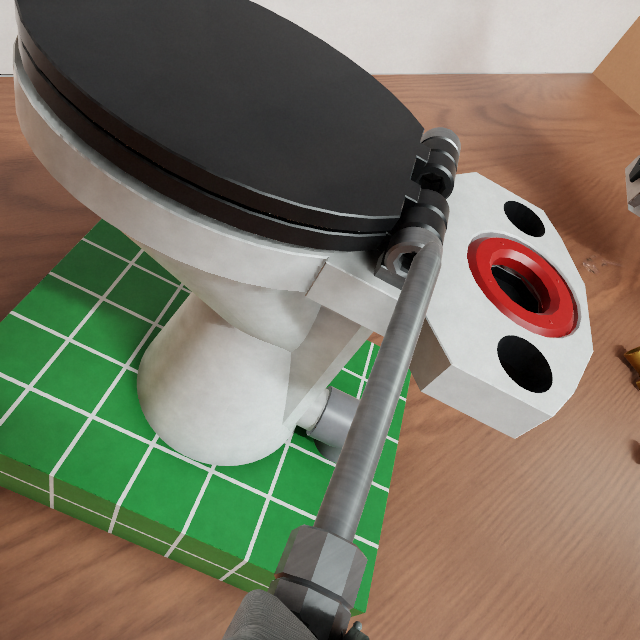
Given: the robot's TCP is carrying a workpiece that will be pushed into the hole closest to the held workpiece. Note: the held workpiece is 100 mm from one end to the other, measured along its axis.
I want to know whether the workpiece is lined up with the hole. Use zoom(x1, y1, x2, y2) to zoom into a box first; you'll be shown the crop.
zoom(320, 40, 620, 340)
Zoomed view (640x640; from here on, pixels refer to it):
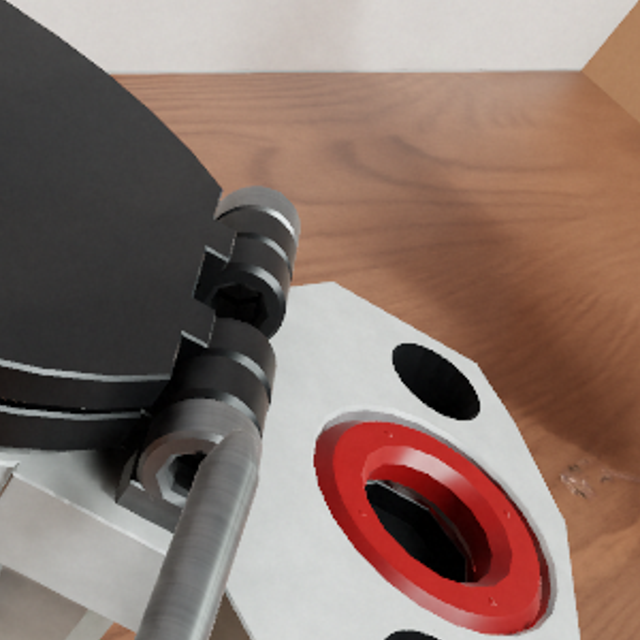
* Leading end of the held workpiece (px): (242, 436)
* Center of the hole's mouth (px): (234, 310)
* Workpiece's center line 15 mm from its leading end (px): (206, 540)
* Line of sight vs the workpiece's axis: 42 degrees
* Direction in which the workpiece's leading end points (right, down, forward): [0.35, -0.73, 0.58]
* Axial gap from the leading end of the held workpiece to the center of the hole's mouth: 38.3 mm
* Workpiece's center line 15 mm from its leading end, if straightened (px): (222, 535)
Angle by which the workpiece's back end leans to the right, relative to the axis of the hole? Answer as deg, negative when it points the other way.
-5
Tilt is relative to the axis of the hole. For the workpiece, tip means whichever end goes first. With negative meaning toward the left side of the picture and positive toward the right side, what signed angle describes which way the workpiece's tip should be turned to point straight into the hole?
-5°
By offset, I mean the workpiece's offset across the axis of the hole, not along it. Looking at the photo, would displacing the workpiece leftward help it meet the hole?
Yes
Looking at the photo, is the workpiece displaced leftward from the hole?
No
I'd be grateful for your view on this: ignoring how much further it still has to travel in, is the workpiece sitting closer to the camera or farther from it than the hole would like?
closer
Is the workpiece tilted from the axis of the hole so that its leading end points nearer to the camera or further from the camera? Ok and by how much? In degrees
5 degrees nearer
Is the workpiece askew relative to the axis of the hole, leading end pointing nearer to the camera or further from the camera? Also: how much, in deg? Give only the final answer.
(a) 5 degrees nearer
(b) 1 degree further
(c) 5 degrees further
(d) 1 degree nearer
a
